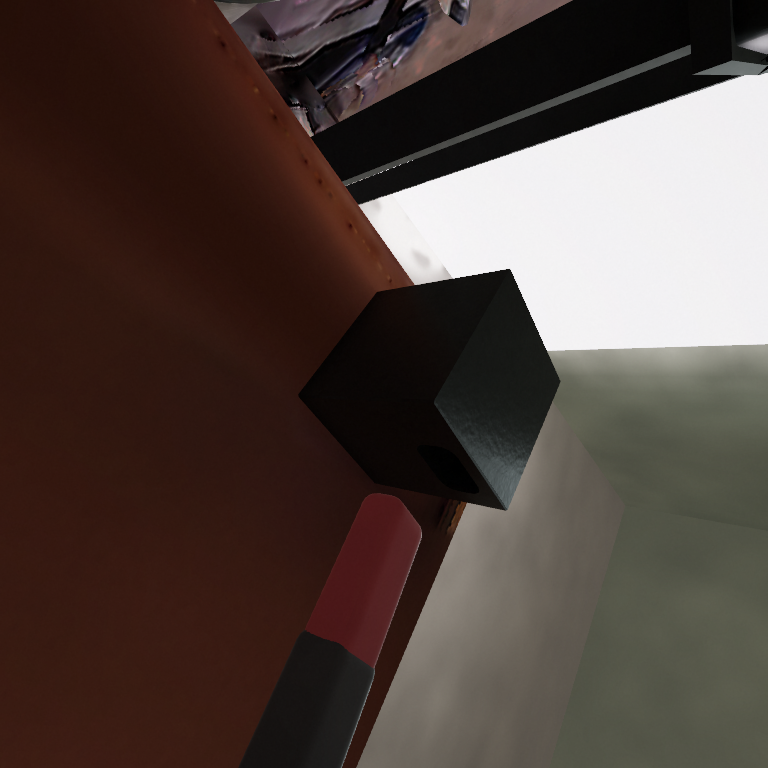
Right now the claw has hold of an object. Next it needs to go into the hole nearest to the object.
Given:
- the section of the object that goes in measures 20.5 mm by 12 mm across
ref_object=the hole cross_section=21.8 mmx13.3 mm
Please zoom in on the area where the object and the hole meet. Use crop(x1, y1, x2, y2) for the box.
crop(220, 320, 650, 750)
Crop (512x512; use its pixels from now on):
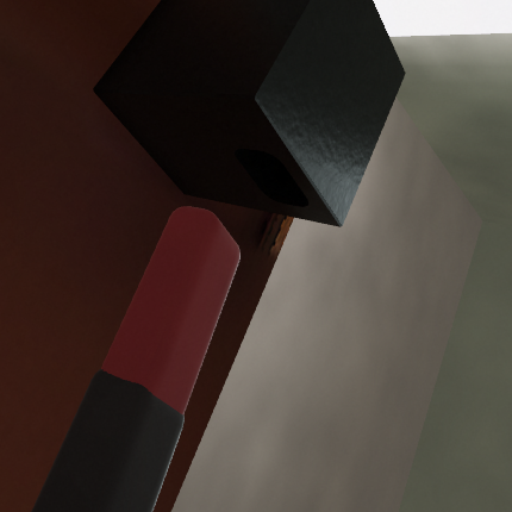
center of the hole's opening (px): (271, 178)
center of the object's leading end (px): (211, 223)
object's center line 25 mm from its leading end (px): (167, 335)
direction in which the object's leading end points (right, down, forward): [0.37, -0.76, 0.53]
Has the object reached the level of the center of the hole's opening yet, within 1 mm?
no
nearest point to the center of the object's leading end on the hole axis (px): (241, 239)
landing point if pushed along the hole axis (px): (243, 164)
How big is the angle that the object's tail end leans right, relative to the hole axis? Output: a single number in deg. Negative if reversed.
7
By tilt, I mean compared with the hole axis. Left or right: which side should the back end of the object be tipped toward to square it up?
Left
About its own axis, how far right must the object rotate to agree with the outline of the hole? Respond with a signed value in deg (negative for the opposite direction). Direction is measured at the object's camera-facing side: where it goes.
-8
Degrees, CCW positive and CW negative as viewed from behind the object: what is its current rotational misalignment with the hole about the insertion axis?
-8°
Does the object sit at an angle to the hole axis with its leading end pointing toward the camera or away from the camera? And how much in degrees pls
1 degree away
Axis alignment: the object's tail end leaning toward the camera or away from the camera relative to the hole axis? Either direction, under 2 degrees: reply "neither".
neither
